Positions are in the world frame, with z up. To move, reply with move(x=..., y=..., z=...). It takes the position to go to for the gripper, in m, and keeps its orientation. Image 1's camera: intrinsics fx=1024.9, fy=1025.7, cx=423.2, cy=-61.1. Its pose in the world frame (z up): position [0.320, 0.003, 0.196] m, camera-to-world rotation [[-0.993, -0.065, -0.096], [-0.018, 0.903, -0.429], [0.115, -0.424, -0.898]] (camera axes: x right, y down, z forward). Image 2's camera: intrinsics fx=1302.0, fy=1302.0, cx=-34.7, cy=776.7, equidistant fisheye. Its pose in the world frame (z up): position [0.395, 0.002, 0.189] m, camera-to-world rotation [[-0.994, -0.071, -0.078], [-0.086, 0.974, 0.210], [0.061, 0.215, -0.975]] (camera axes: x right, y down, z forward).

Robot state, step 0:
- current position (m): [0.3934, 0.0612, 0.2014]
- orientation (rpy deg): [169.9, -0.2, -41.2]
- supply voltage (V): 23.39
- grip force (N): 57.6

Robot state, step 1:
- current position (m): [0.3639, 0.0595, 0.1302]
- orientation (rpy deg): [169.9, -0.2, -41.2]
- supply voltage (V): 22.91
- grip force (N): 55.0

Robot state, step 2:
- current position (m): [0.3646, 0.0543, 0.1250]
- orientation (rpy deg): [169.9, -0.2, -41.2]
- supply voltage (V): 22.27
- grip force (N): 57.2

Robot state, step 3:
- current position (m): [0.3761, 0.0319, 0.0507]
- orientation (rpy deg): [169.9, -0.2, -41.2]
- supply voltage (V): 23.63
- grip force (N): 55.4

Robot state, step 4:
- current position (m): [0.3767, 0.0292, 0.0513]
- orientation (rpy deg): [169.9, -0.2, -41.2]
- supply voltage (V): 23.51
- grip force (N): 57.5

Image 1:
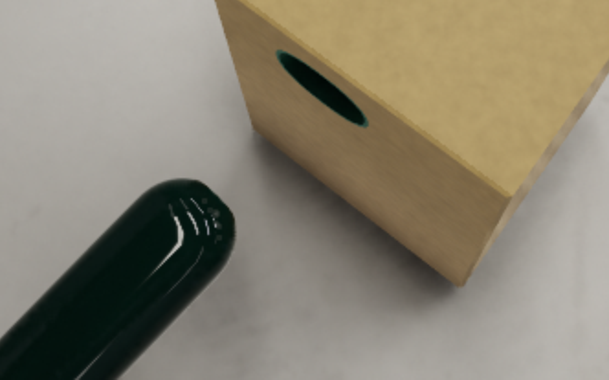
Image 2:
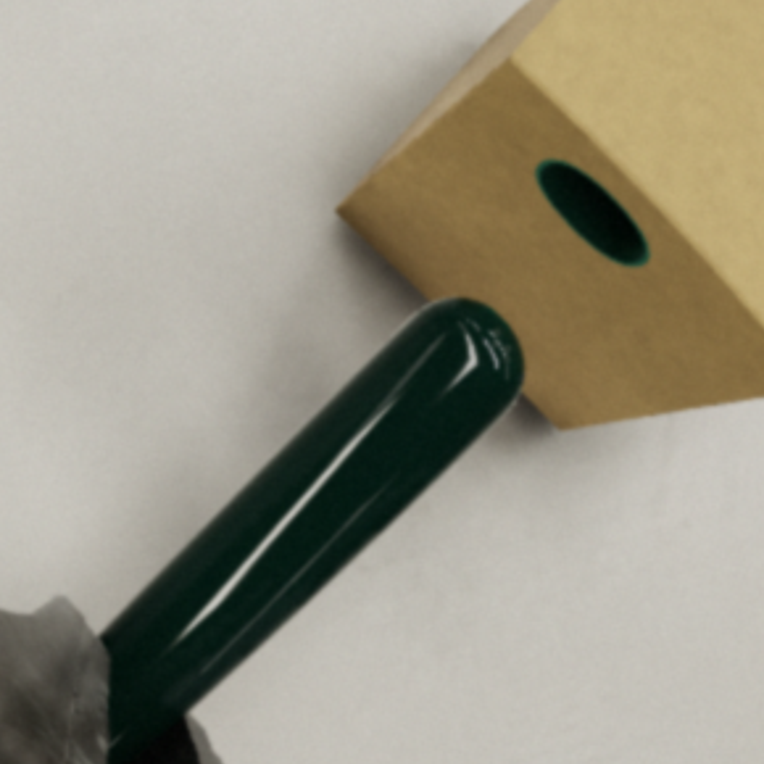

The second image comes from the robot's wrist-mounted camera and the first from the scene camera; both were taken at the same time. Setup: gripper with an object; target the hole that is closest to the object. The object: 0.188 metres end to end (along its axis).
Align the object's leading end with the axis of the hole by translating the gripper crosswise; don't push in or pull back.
move(x=0.3759, y=0.0297, z=0.0484)
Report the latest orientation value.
[169.9, -0.2, -41.2]
